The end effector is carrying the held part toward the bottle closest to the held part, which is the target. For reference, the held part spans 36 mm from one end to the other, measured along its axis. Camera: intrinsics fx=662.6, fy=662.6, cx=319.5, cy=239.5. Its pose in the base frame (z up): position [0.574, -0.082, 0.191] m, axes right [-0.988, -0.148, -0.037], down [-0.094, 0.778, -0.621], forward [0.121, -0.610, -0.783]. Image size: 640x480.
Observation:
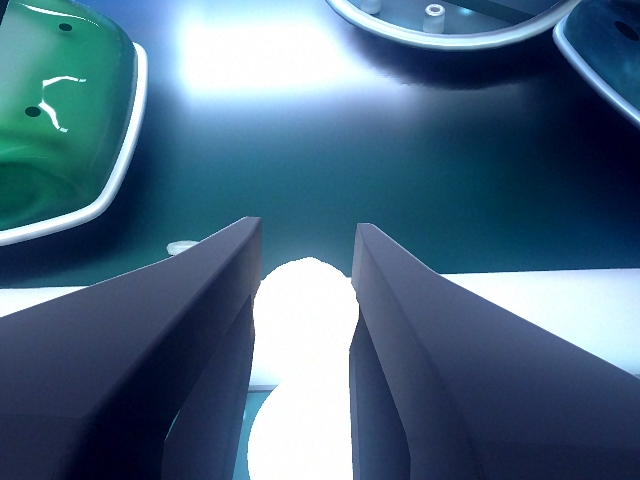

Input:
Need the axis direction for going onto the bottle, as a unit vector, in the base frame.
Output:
[0.00, 0.00, -1.00]
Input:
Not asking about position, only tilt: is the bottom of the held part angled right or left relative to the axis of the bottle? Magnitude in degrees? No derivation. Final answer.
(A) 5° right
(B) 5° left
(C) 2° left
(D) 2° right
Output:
C
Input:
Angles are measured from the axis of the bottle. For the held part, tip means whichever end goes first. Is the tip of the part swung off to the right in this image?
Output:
No.
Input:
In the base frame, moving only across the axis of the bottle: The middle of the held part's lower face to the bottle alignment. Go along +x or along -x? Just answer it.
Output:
-x
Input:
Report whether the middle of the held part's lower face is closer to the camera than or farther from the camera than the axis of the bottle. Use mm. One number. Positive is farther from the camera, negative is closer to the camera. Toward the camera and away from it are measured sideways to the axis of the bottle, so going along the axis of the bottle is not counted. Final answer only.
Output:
3.9
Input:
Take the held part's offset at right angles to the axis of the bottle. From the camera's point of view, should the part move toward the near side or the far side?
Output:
Toward the near side.
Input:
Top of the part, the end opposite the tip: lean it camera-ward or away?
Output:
Away
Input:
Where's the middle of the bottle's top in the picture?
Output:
(347, 398)
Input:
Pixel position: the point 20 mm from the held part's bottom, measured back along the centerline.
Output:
(303, 303)
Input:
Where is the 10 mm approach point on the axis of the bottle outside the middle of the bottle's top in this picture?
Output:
(346, 375)
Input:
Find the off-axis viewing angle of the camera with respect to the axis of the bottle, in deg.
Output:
25
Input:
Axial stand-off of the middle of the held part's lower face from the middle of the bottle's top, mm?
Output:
18.6 mm
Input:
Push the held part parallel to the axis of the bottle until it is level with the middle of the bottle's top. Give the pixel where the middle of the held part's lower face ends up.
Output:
(309, 382)
